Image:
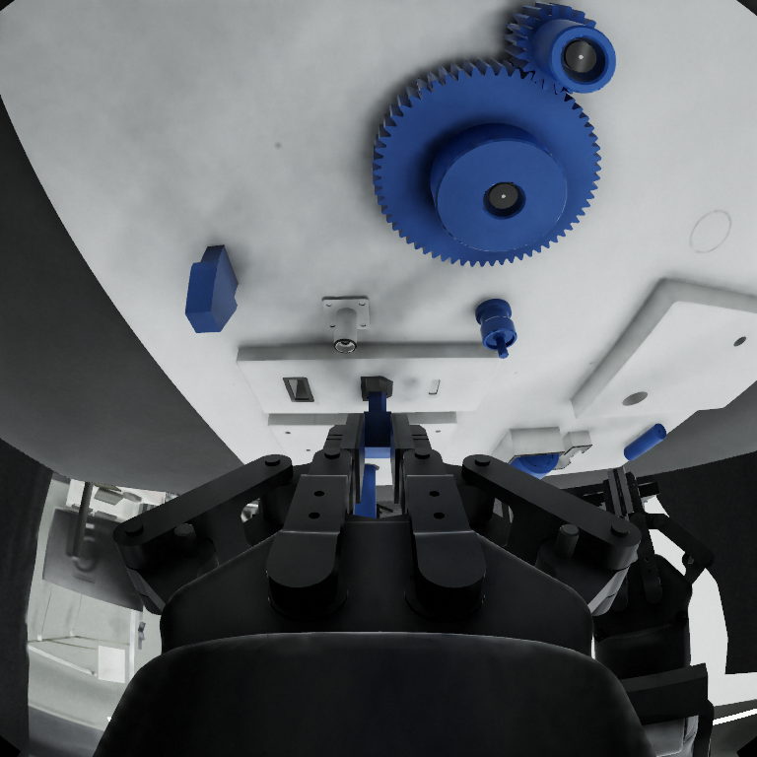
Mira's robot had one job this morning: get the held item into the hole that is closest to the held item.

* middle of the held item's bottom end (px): [377, 398]
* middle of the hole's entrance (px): [376, 389]
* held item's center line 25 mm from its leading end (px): [377, 449]
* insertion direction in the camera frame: [-0.02, -0.85, 0.53]
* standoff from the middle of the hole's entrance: 4.0 mm
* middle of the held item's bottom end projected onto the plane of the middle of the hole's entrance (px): [377, 391]
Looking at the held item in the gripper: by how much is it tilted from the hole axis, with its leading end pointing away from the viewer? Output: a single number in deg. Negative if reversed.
-7
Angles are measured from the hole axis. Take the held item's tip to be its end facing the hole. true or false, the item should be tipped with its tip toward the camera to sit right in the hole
false
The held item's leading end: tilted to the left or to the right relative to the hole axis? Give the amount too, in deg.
right, 1°
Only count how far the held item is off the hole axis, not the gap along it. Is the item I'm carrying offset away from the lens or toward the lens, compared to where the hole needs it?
It's offset away from the lens.
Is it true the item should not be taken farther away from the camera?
Yes
